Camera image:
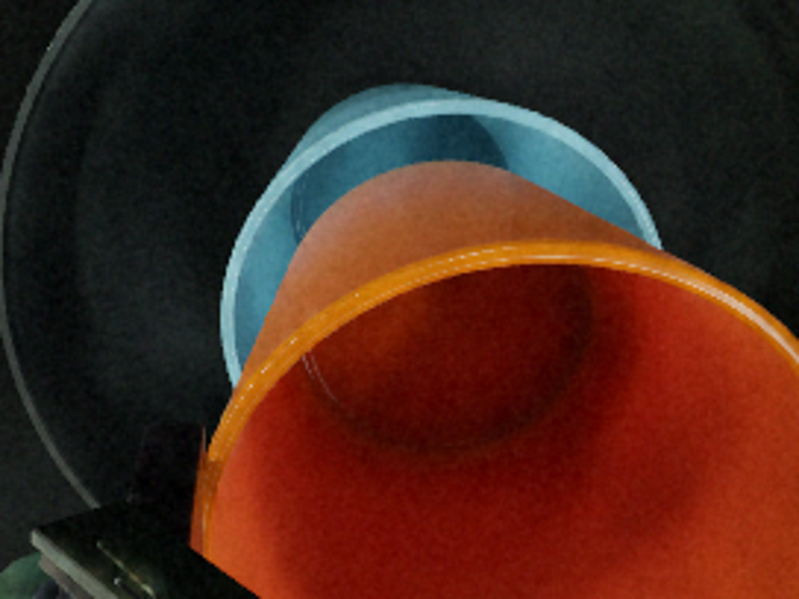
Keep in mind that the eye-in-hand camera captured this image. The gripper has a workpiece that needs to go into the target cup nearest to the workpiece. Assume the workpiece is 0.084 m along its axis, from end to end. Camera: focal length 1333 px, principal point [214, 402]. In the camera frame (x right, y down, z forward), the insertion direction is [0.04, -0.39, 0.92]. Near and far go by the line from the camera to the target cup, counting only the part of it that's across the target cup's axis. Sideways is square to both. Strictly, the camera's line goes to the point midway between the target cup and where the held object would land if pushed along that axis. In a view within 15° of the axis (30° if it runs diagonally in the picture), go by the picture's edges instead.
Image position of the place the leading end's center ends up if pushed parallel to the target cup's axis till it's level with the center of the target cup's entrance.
[437, 310]
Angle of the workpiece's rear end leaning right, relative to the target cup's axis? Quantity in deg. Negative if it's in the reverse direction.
0
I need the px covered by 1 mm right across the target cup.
5.8
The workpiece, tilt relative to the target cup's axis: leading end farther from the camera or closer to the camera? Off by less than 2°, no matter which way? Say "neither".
neither
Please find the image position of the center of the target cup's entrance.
[443, 324]
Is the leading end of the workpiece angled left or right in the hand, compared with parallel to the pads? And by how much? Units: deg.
0°
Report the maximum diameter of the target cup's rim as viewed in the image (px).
424 px
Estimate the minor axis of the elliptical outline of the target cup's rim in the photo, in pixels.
389 px
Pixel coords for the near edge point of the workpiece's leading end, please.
[386, 168]
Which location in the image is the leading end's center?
[438, 312]
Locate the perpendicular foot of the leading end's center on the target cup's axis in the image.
[444, 327]
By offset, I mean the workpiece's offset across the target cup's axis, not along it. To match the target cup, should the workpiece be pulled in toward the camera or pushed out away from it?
Pushed out
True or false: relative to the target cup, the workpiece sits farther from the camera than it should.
False
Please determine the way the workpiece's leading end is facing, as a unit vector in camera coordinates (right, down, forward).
[0.04, -0.41, 0.91]
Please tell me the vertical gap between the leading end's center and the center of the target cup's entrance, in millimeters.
1 mm
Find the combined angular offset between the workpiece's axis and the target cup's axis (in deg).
1°
